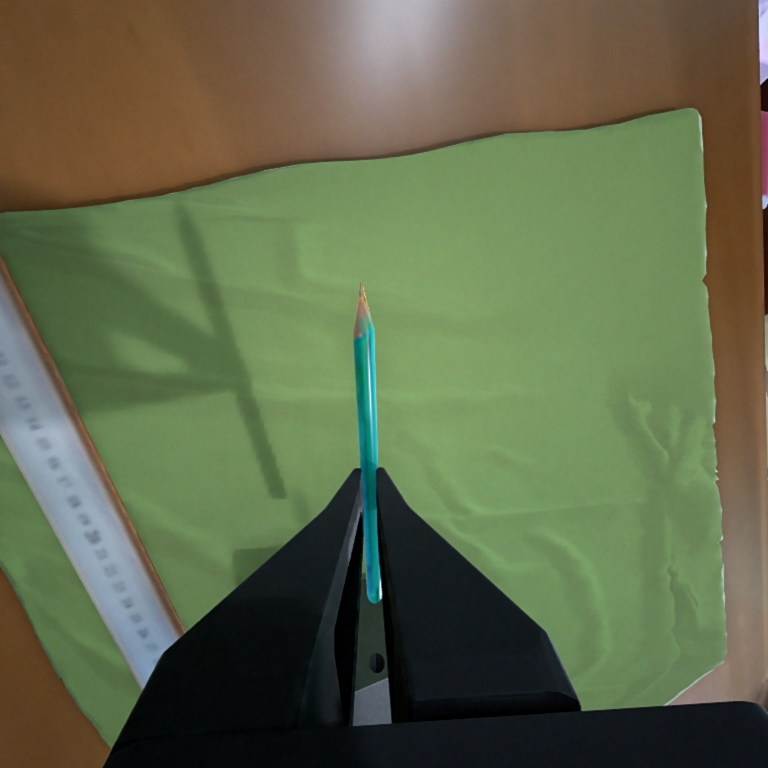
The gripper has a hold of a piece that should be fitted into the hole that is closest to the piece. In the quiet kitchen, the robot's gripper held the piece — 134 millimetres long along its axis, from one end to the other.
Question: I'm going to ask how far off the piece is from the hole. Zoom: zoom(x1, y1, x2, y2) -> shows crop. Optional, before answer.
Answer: zoom(270, 510, 490, 730)
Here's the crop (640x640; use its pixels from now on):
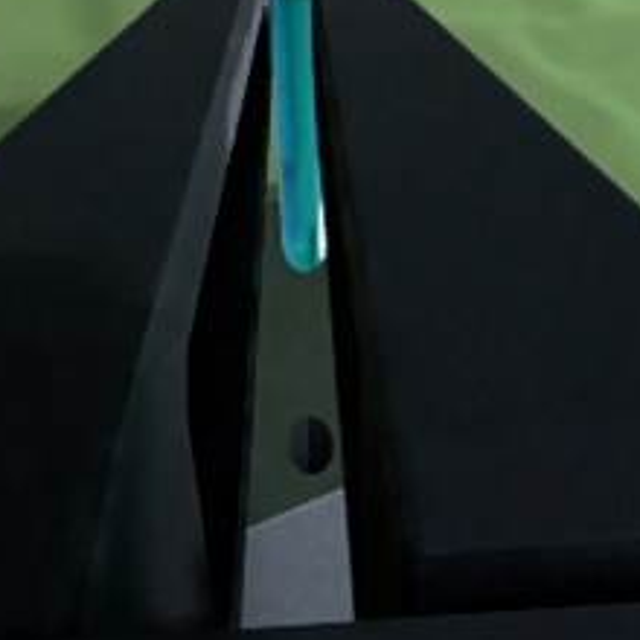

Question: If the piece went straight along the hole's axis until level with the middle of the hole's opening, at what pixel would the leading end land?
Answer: [308, 432]

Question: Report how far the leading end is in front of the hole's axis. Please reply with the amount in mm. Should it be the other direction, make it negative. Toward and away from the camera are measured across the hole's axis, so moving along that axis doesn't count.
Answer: -2

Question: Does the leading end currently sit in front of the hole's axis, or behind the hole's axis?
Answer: behind

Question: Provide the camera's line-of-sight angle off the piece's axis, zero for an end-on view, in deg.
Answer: 33°

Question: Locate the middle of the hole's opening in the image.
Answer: [310, 444]

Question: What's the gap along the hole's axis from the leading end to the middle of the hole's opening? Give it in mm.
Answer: 33 mm

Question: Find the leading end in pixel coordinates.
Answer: [303, 250]

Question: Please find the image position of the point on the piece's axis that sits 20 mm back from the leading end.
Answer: [300, 157]

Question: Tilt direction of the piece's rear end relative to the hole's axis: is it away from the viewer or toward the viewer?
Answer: toward

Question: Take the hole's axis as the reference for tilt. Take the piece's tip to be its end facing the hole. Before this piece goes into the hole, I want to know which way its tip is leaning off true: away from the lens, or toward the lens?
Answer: Away from the lens

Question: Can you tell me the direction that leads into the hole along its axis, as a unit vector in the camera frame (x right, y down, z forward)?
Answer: [0.02, 0.99, 0.14]
